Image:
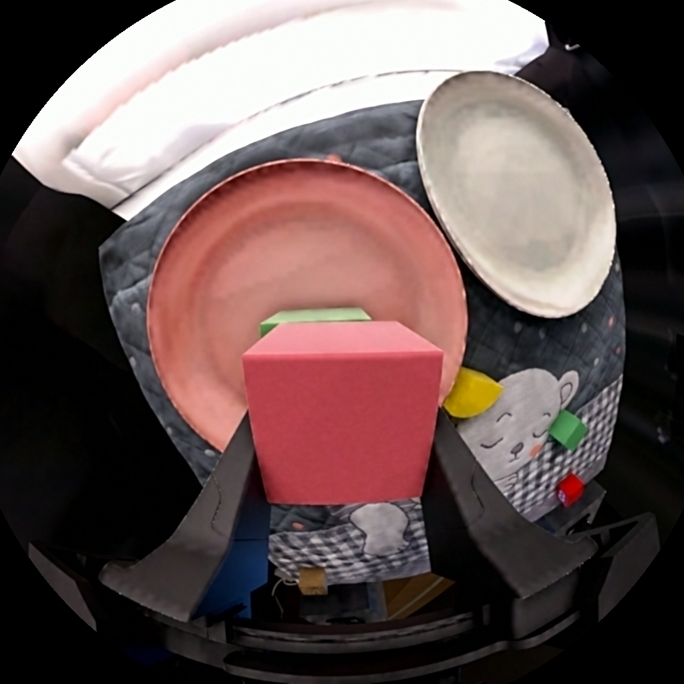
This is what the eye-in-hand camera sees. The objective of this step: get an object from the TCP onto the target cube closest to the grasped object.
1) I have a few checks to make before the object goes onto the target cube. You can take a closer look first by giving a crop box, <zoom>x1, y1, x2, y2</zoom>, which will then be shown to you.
<zoom>230, 210, 510, 490</zoom>
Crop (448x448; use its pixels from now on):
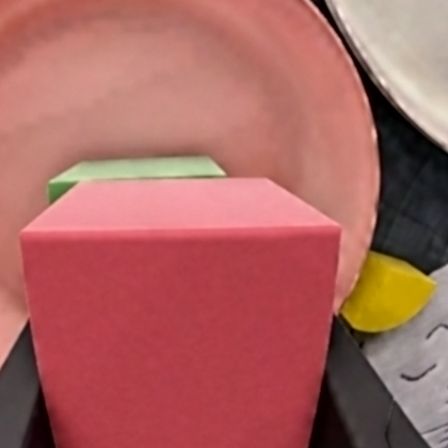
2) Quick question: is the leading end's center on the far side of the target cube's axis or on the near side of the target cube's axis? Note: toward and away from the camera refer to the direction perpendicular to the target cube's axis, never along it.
Near side
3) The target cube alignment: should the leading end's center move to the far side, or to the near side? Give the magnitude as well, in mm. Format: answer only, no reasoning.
Far side, 0.9 mm
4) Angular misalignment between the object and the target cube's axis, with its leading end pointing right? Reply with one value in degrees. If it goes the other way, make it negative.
0
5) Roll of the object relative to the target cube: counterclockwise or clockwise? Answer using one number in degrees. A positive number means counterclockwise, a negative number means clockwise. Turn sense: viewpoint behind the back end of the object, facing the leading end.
-1
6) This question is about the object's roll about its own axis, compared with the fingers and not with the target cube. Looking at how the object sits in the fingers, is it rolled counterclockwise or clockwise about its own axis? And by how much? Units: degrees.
Clockwise, 1 degree
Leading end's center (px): (175, 268)
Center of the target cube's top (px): (140, 265)
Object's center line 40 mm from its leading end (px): (181, 344)
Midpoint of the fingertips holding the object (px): (169, 291)
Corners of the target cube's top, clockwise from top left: (44, 181), (228, 173), (228, 337), (65, 342)
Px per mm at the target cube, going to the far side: 3.3
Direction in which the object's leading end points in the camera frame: [-0.04, -0.23, 0.97]
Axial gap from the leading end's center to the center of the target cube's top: 3.2 mm
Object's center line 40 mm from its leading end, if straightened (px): (179, 345)
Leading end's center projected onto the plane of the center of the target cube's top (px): (175, 264)
